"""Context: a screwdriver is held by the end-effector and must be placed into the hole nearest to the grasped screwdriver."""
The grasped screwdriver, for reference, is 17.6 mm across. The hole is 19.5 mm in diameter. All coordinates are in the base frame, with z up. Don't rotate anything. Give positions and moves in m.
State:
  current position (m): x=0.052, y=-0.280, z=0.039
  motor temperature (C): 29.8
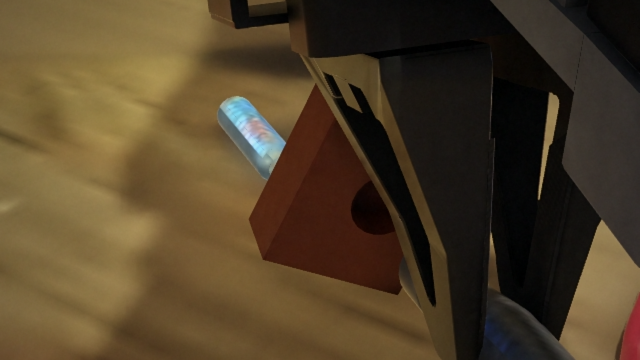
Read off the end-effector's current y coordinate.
-0.280
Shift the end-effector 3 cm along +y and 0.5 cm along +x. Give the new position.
x=0.057, y=-0.250, z=0.039
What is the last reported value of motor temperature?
29.8 C
